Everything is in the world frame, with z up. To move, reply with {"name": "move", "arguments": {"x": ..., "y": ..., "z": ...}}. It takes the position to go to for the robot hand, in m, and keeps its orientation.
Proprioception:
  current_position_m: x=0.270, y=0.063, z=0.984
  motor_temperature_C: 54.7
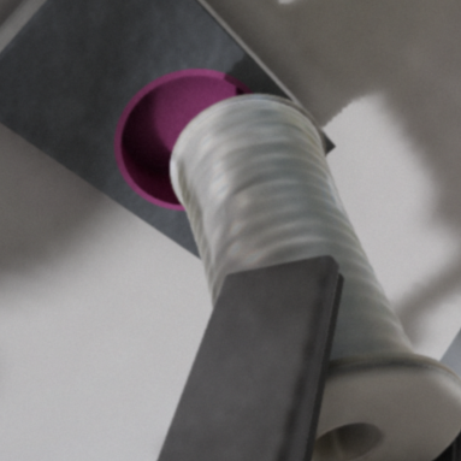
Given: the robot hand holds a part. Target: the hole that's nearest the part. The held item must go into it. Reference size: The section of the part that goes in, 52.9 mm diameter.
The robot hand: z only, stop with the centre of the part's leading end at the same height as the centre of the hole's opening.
{"name": "move", "arguments": {"x": 0.270, "y": 0.063, "z": 0.953}}
